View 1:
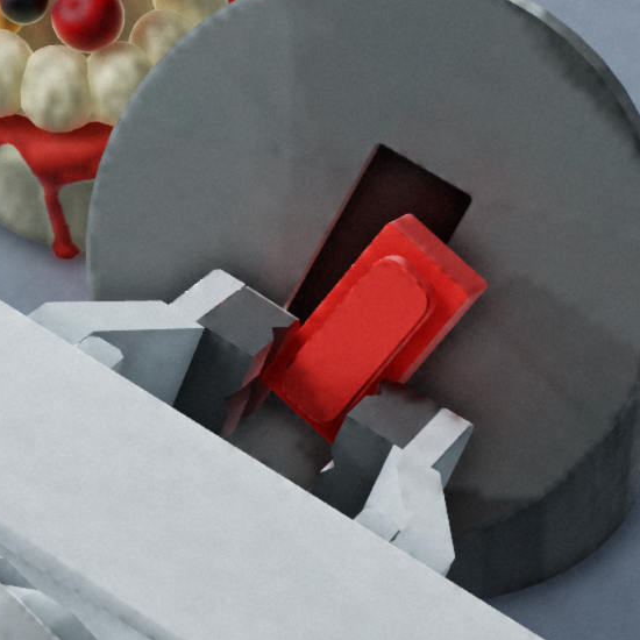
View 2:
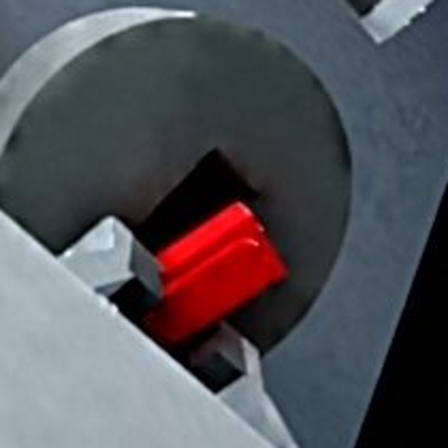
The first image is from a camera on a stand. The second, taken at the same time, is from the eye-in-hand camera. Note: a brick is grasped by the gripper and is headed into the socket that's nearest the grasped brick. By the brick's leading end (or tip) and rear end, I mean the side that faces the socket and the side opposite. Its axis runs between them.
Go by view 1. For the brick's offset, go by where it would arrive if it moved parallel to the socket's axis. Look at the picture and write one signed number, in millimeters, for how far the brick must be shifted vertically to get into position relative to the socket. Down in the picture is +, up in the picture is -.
-8.8 mm
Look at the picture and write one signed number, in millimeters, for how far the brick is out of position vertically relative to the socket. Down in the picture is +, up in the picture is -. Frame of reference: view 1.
+8.8 mm
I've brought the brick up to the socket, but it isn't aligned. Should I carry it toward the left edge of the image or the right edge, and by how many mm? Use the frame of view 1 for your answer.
The left edge, 2.3 mm
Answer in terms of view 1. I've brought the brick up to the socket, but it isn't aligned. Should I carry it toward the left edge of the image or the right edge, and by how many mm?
The left edge, 2.3 mm
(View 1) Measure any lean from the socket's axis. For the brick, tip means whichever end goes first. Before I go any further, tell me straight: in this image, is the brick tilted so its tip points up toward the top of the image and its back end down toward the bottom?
Yes
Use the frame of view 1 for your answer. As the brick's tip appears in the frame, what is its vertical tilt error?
Tip tilted up
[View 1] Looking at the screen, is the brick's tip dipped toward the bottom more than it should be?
No
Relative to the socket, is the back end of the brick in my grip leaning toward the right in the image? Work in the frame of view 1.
No
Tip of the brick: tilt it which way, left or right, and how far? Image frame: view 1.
10° to the left
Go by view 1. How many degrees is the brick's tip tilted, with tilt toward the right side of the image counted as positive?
10°
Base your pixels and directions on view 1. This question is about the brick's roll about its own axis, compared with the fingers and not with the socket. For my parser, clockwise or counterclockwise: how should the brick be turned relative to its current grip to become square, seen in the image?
counterclockwise
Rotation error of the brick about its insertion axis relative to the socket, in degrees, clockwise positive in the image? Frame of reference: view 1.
+11
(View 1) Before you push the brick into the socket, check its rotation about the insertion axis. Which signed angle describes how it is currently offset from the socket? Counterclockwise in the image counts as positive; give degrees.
-11°
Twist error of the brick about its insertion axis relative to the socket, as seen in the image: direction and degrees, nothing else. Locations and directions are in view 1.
clockwise 11°
